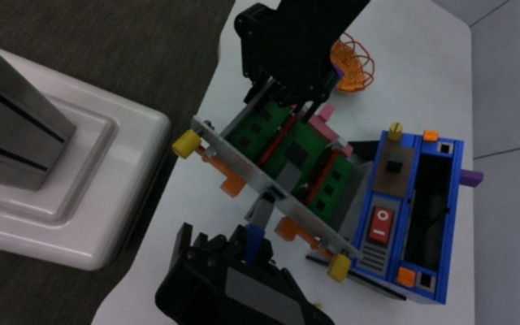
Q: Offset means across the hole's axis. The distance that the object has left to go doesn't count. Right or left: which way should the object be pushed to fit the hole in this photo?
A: It should be pushed to the right.
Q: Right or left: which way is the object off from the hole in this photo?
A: It's off to the left.
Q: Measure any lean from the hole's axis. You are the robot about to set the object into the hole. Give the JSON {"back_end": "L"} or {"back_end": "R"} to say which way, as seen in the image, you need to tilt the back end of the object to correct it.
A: {"back_end": "L"}
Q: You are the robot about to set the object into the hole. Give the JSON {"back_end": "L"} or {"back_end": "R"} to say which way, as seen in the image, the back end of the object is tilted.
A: {"back_end": "R"}
